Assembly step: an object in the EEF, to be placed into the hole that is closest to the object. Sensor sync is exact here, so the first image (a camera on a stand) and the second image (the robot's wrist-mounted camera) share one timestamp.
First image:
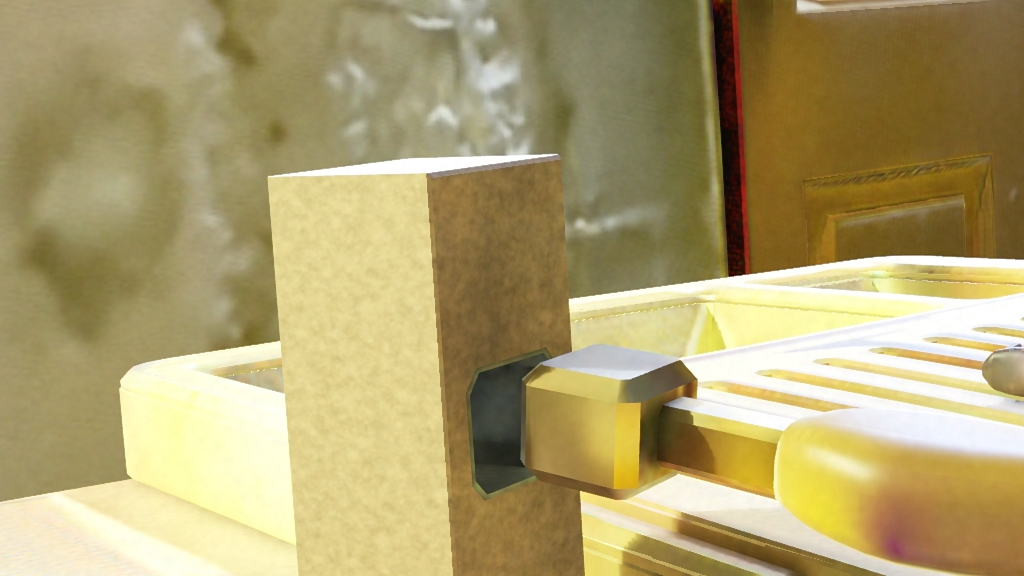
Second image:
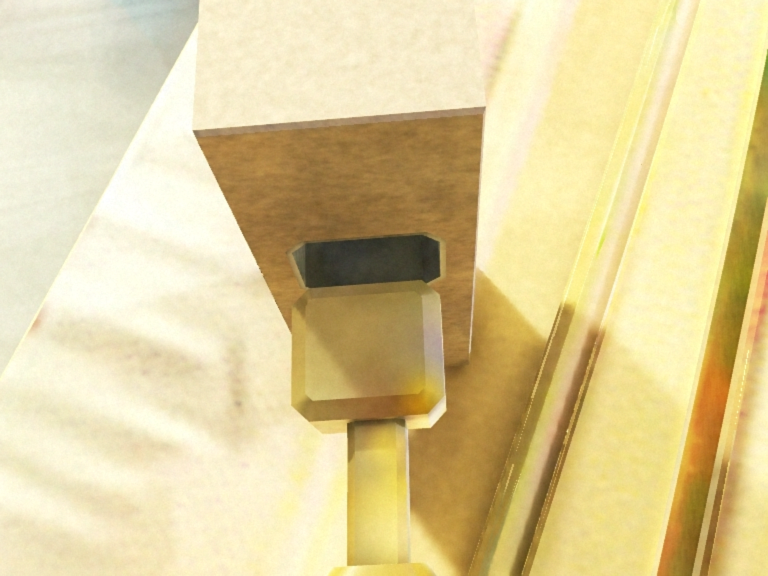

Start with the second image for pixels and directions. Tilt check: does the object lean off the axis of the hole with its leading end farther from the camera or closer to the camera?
closer

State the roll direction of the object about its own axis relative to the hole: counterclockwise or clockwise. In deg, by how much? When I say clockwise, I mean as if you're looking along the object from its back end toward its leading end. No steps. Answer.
counterclockwise, 1°

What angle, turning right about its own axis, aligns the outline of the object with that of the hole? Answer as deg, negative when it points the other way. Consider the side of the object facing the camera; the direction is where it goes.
1

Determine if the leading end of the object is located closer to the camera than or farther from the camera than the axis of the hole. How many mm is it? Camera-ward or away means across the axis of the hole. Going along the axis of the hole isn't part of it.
closer, 3 mm

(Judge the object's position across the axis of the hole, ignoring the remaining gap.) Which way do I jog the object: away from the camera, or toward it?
away

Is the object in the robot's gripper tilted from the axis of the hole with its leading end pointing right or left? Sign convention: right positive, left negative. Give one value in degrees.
0
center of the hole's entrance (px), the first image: [515, 422]
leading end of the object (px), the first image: [552, 407]
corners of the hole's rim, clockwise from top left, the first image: [468, 375], [552, 350], [559, 465], [476, 499]
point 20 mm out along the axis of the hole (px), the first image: [613, 429]
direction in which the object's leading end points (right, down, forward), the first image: [-0.83, -0.12, 0.54]
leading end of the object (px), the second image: [369, 296]
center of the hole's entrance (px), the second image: [369, 265]
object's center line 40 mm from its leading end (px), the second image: [379, 523]
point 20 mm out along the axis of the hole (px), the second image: [373, 365]
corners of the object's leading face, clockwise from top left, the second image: [298, 286], [430, 276], [433, 305], [314, 313]
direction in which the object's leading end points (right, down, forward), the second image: [-0.05, -0.95, 0.31]
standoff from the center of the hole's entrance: 8 mm
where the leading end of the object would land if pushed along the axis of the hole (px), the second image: [367, 258]
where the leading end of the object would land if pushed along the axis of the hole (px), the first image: [514, 405]
